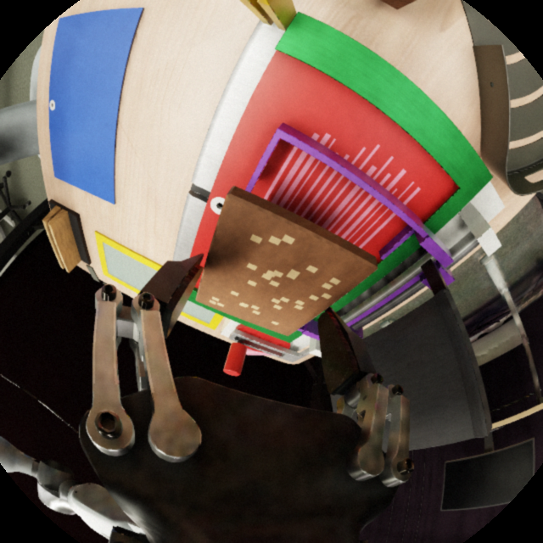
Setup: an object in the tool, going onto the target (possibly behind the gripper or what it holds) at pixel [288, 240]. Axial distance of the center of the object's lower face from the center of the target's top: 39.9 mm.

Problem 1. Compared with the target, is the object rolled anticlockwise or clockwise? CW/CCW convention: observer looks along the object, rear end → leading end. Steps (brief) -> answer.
Across its leading end, its midline runs from (210, 252) to (324, 300)
Matched to the target, that would run from (211, 250) to (323, 301)
So it's rolled about 3° anticlockwise
Answer: Anticlockwise

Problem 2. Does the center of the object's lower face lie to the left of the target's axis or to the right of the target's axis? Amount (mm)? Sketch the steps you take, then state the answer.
Leading end at (270, 277), target at (288, 240)
Gap along the axis ≈ 39.9 mm
Pushed straight on, it lands at (280, 238)
Its miss has a component of 8.3 px to the left
Scale that way ≈ 1.35 px/mm
Offset = 8.3 / 1.35 = 6.1 mm
Answer: Left, 6.1 mm

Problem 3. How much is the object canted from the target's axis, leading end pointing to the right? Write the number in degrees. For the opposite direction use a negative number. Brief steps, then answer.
Leading end at (270, 277)
10 mm back along its center line: (267, 290)
If it were straight, that would be at (267, 290)
The difference has a component of 0.1 px to the left
At about 1.69 px/mm, that's 0.1 / 1.69 = 0.1 mm
Its rear end leans asin(0.1 / 10) = 1° that way, so its leading end points to the right
Answer: +1

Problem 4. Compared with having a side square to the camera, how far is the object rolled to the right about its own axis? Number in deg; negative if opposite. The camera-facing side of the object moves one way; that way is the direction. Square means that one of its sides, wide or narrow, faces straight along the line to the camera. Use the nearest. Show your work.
Across its leading end, its midline runs from (210, 252) to (324, 300)
Square to the camera, that would run from (209, 262) to (331, 292)
So it's rolled about 14° to the right
Answer: +14

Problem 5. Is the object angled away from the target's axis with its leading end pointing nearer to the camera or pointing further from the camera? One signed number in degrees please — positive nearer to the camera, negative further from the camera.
+3

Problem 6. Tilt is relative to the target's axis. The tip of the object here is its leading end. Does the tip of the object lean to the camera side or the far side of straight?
It leans to the camera side, by 3°.
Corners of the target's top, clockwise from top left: (275, 49), (456, 184), (291, 328), (183, 280)
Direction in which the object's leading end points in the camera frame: [0.19, -0.75, 0.63]
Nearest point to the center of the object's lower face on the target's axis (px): (280, 280)
